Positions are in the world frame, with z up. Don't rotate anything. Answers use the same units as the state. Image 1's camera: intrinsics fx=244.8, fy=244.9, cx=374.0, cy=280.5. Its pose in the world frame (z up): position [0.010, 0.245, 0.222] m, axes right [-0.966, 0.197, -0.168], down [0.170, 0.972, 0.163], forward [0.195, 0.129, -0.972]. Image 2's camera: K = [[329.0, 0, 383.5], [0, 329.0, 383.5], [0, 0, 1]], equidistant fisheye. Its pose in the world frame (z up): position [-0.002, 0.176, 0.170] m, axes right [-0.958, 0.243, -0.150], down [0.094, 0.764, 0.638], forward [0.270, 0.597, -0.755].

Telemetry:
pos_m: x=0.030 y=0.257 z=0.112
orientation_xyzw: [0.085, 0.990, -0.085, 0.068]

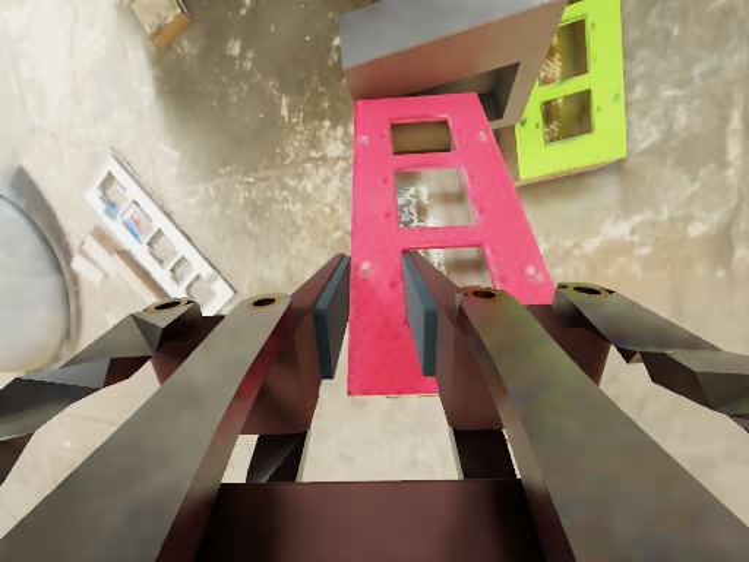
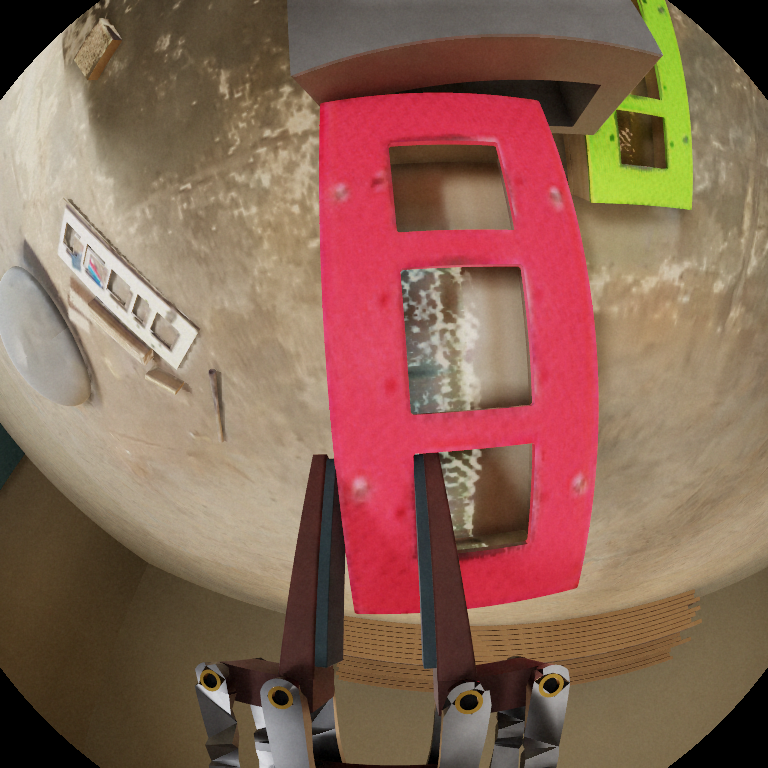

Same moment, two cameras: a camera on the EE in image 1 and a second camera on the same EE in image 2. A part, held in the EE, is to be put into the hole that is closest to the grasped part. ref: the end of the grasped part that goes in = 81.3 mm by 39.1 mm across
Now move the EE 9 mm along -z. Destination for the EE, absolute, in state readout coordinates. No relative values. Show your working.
Now at x=0.030 y=0.257 z=0.112
Move by x=0.000 y=0.000 z=-0.009
x: 0.030 + 0.000 = 0.030
y: 0.257 + 0.000 = 0.257
z: 0.112 - 0.009 = 0.103
So: x=0.030 y=0.257 z=0.103
